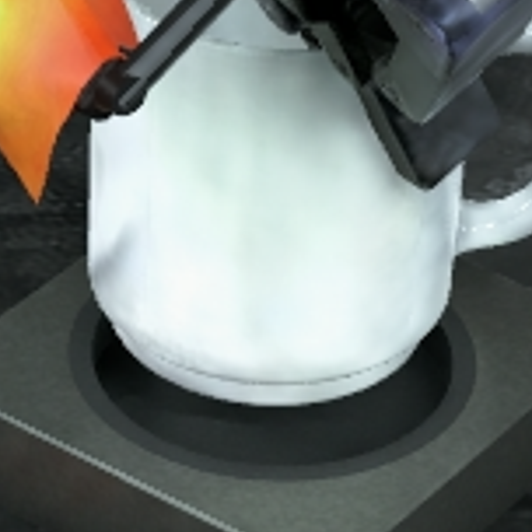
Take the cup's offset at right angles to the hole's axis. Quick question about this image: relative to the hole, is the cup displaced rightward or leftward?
It's displaced leftward.
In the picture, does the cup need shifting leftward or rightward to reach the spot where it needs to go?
It needs shifting rightward.
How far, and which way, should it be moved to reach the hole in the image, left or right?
1.7 mm right
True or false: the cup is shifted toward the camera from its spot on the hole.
False
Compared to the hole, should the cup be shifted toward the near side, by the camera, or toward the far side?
Toward the near side, 9.6 mm.
